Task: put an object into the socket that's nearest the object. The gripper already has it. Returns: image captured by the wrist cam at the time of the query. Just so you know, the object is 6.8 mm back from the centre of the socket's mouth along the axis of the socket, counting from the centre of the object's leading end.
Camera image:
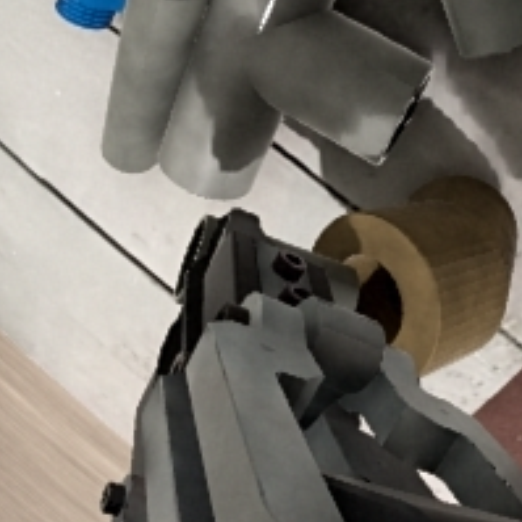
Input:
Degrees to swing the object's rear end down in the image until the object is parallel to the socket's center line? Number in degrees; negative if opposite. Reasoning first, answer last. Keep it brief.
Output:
Leading end at [338, 308]
30 mm back along its center line: [222, 269]
If it were straight, that would be at [237, 338]
The difference has a component of 73.2 px up in the image
At about 4.52 px/mm, that's 73.2 / 4.52 = 16.2 mm
Its rear end leans asin(16.2 / 30) = 33° that way, so its leading end points down in the image
Final answer: 33
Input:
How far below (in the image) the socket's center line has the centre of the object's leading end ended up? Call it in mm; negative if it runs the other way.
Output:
-0.7
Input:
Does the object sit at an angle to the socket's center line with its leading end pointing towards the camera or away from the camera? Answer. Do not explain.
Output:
towards
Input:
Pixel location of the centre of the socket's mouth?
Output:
[365, 303]
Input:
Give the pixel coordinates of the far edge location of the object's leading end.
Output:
[319, 320]
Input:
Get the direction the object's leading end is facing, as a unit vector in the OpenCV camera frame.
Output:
[0.92, 0.33, 0.23]
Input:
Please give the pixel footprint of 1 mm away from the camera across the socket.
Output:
2.9
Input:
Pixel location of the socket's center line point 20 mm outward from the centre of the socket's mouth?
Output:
[304, 322]
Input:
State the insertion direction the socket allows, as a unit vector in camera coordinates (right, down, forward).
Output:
[0.78, -0.15, 0.60]
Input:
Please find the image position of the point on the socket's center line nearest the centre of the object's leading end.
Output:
[346, 309]
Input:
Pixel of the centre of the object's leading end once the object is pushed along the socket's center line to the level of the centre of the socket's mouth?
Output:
[357, 303]
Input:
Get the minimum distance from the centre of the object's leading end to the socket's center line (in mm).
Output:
2.7 mm
